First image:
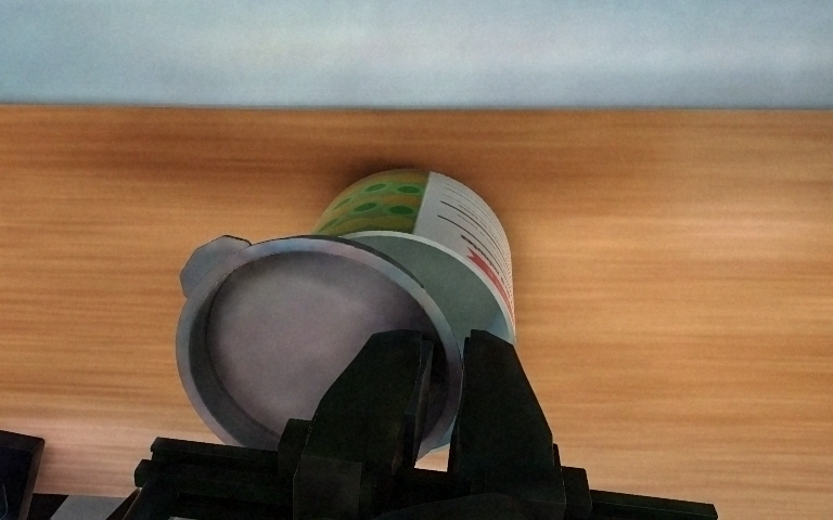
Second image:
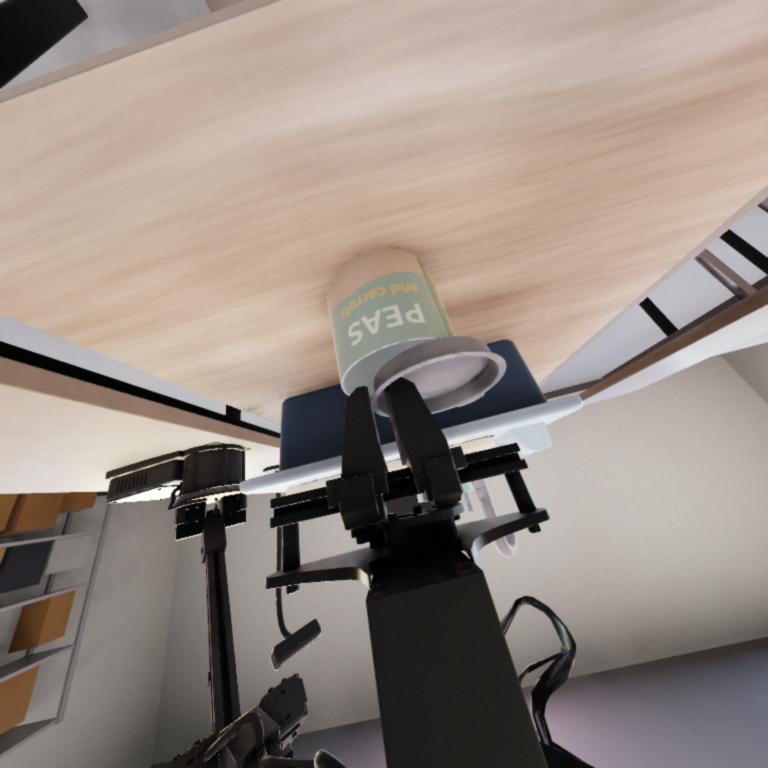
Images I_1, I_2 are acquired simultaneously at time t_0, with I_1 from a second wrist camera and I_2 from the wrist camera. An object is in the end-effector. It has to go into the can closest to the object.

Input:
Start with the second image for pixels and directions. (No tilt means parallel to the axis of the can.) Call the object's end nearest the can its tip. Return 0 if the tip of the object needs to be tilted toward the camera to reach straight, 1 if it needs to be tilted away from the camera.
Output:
0
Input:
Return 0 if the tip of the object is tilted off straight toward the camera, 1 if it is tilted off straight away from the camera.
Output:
1
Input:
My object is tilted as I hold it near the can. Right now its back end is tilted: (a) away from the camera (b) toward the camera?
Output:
b
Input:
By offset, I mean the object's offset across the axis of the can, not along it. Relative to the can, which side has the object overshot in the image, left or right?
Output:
Right
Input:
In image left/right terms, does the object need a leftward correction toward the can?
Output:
Yes
